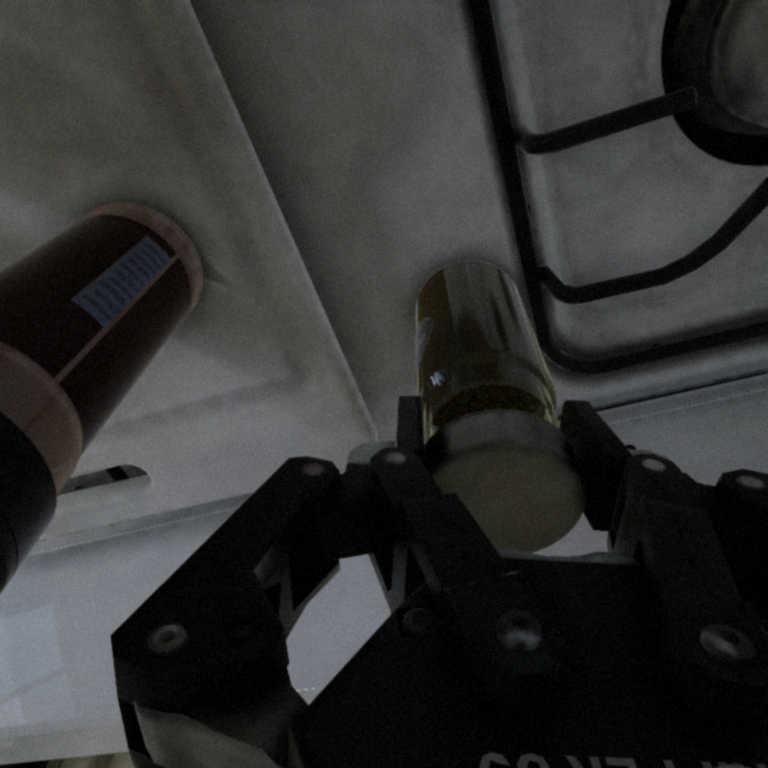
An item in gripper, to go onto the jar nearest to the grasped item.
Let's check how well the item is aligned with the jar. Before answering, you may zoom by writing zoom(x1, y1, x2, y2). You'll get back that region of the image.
zoom(340, 320, 620, 600)
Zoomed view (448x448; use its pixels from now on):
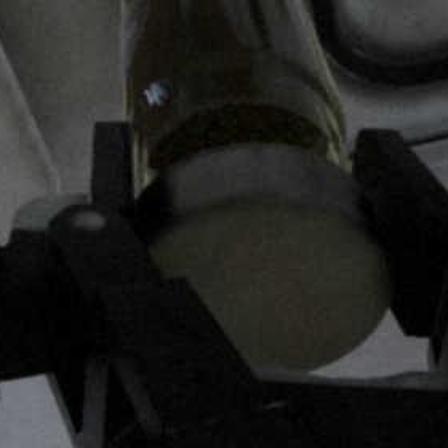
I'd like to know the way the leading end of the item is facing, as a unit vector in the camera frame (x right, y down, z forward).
[0.06, -0.56, 0.83]
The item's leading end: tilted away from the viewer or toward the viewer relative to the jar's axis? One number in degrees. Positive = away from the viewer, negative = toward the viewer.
1
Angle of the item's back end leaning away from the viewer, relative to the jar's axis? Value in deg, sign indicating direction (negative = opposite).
-1
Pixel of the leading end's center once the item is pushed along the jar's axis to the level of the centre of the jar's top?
[241, 201]
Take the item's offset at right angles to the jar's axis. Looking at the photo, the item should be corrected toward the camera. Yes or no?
Yes
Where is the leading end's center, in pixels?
[248, 241]
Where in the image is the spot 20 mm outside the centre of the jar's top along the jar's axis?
[253, 258]
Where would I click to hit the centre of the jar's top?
[240, 183]
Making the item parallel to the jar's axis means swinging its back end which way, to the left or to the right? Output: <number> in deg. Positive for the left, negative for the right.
0
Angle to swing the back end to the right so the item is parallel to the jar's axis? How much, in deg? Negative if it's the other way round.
0
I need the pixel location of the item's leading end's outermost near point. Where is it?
[230, 142]
